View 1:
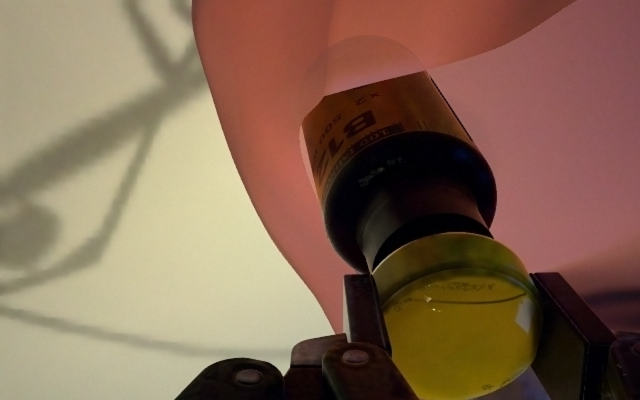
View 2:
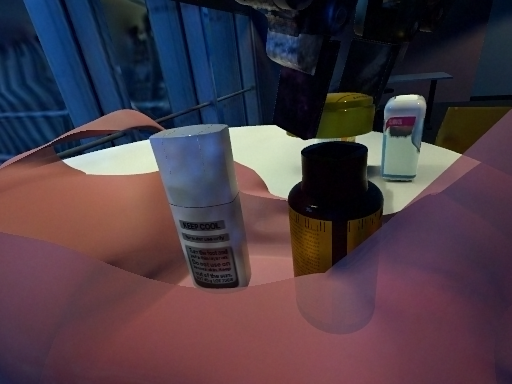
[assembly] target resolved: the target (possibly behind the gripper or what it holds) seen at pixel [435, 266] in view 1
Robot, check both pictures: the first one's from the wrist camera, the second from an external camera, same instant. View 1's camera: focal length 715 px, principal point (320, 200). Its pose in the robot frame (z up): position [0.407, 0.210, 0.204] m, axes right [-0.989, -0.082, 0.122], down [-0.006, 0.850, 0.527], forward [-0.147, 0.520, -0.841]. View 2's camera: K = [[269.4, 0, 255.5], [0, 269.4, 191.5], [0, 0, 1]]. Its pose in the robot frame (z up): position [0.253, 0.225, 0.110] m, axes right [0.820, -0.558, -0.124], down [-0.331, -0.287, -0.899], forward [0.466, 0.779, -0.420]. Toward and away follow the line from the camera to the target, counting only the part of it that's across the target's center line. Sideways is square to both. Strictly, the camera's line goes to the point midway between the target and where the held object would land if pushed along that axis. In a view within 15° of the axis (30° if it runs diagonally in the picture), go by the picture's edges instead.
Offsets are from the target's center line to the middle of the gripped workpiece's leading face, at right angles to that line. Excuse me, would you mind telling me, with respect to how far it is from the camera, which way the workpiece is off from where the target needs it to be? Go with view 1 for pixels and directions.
Too far from the camera

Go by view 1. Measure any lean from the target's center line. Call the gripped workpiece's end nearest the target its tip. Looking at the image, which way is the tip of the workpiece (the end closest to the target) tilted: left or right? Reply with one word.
right

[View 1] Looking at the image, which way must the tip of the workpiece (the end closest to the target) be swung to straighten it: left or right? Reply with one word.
left

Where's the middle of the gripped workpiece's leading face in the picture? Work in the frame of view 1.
(445, 299)

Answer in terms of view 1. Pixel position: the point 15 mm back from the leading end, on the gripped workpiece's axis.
(458, 345)

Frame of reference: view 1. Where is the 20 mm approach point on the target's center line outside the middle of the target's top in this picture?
(458, 320)

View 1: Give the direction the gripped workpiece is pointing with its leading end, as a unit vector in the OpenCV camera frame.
[-0.04, -0.55, 0.83]

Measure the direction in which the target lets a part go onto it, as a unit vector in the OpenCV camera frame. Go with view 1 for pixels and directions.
[-0.12, -0.53, 0.84]

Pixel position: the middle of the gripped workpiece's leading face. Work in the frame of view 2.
(327, 131)

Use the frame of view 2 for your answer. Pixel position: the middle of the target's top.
(333, 149)

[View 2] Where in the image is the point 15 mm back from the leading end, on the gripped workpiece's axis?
(328, 98)

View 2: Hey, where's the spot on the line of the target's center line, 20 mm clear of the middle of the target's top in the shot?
(333, 108)

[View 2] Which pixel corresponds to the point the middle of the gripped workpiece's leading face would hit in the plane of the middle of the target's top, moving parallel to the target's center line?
(327, 149)

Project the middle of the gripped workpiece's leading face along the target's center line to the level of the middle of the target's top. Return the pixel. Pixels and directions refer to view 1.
(435, 276)

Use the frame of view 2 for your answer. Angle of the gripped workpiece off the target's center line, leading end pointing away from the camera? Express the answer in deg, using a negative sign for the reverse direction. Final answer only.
-5
